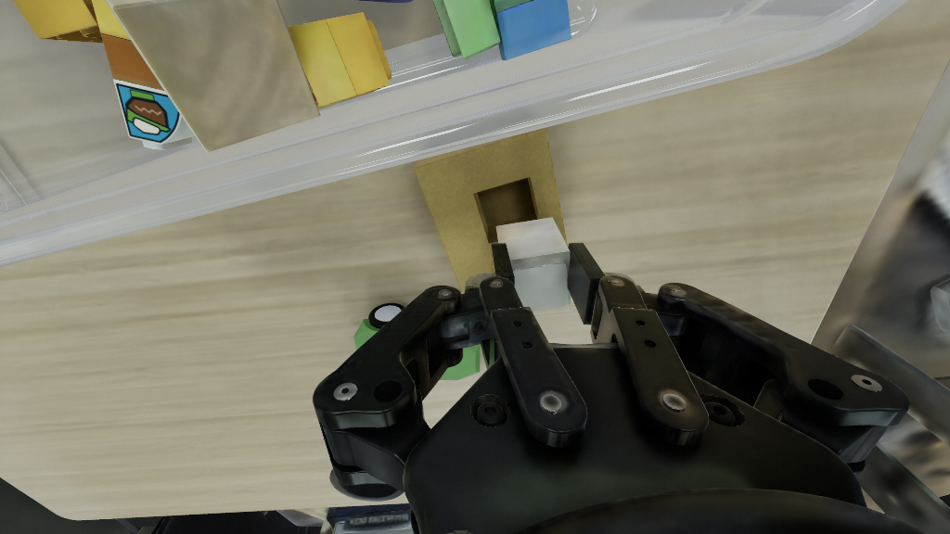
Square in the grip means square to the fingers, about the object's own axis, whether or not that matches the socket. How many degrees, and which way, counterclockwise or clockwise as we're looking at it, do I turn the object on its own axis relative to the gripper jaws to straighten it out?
8 degrees clockwise

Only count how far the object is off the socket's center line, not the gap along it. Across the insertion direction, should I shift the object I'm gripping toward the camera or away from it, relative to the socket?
I should shift it toward the camera.

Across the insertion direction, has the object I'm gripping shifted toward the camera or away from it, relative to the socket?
It has shifted away from the camera.

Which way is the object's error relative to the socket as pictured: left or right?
Right

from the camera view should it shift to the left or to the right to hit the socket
to the left

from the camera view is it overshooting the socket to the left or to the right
to the right

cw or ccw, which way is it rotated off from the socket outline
cw

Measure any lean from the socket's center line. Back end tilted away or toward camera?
away
